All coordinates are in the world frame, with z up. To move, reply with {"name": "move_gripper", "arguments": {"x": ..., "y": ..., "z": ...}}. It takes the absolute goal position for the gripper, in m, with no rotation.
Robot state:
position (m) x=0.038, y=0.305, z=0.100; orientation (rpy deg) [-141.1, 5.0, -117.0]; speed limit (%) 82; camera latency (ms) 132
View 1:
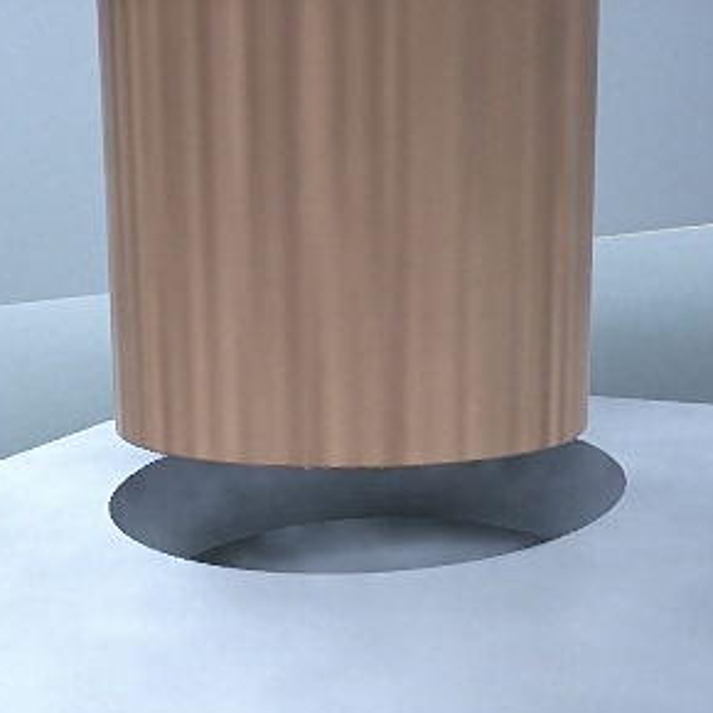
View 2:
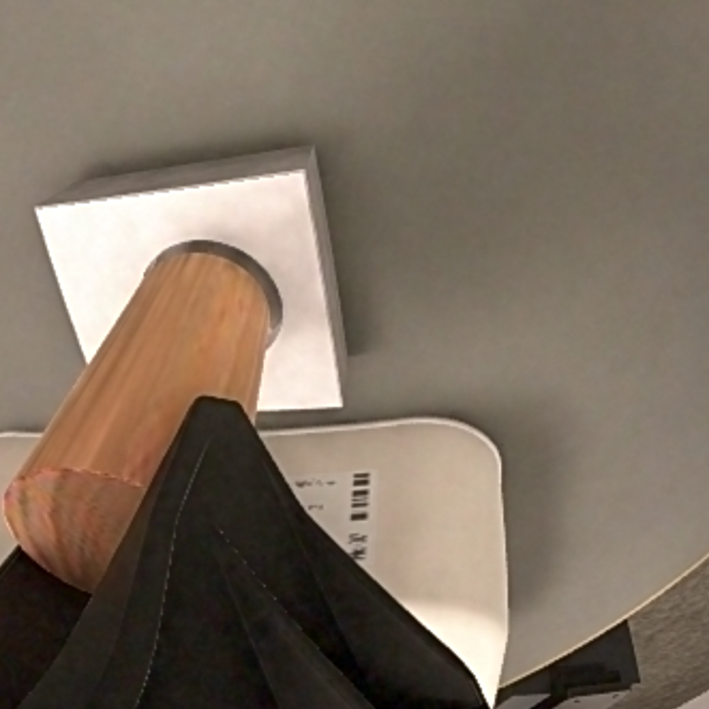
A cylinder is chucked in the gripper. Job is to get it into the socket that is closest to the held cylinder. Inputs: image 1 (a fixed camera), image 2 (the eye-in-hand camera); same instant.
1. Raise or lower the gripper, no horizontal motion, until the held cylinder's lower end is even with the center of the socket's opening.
{"name": "move_gripper", "arguments": {"x": 0.038, "y": 0.305, "z": 0.094}}
